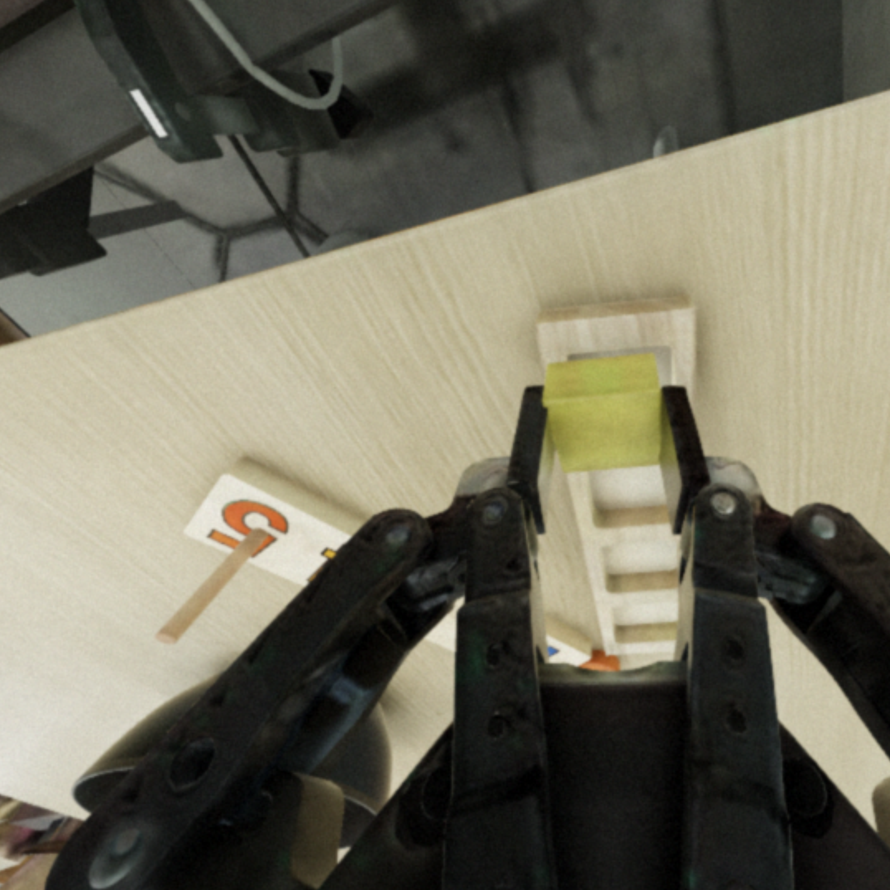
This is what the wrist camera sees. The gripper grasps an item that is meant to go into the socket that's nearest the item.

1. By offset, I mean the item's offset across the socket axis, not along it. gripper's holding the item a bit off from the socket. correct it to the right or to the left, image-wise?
to the right
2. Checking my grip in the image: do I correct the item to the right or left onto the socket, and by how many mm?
Right, 6 mm
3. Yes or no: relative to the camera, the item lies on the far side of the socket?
No
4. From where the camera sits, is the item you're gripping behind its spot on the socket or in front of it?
In front
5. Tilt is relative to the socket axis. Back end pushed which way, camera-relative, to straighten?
Toward the camera.
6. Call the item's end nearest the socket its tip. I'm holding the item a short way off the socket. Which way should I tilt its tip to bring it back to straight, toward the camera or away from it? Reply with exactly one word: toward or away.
away
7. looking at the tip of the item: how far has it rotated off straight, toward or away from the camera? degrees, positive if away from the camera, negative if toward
-10°
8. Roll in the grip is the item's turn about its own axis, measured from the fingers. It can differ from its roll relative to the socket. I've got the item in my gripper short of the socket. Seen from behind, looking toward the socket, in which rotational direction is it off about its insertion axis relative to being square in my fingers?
Counter-clockwise
